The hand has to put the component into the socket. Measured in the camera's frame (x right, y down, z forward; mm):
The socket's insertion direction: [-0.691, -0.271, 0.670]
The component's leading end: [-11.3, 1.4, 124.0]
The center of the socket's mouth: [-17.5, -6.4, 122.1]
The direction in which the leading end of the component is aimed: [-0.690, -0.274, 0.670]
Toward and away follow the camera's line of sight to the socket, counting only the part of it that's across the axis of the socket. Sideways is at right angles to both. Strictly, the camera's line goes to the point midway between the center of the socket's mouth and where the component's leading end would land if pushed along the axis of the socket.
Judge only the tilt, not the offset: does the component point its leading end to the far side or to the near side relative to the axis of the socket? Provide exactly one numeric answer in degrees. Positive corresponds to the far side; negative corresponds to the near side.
0
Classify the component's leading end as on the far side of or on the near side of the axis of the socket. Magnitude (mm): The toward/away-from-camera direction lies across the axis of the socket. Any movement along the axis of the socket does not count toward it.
far side, 7.4 mm
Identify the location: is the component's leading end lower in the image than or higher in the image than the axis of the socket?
lower
